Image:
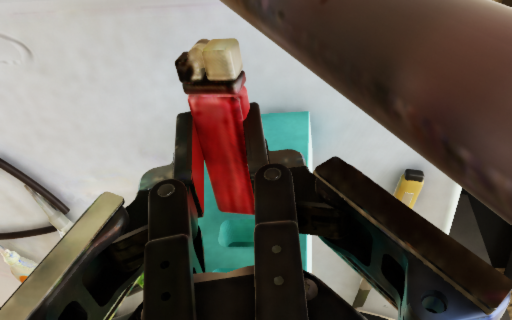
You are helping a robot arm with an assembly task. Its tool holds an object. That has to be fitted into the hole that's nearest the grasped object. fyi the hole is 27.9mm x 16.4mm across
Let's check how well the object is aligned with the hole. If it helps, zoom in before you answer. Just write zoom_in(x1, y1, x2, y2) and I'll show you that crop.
zoom_in(140, 20, 390, 270)
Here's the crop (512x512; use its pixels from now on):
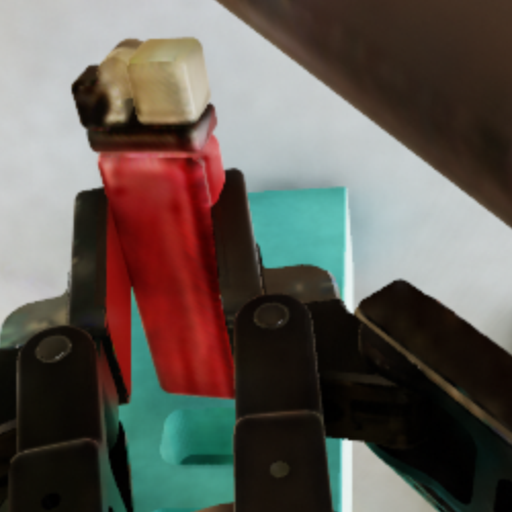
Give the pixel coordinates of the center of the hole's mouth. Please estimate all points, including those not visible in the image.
[222, 435]
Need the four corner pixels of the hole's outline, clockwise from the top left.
[167, 409], [287, 406], [282, 464], [156, 465]
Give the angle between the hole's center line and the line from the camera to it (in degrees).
42
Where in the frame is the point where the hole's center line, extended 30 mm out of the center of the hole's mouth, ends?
[200, 337]
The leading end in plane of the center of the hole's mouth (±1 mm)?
no
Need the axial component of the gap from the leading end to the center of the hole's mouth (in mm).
11.5
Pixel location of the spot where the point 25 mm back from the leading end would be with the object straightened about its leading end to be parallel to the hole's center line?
[190, 300]
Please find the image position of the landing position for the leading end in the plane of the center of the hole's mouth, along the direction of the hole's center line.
[218, 422]
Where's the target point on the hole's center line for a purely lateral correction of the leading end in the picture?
[214, 400]
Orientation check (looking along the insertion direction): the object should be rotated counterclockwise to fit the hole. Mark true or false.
True
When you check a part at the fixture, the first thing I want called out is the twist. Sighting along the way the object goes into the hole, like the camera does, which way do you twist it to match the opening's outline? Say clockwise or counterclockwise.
counterclockwise
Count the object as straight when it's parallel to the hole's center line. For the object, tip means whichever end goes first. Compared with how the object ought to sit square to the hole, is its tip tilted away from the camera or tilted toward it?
Toward it
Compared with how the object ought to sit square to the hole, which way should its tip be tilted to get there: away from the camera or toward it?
Away from the camera
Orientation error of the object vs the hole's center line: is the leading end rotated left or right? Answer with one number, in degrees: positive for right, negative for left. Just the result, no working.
1
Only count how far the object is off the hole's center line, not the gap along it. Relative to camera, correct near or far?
Near
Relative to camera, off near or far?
Far
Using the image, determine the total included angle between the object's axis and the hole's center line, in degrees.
4
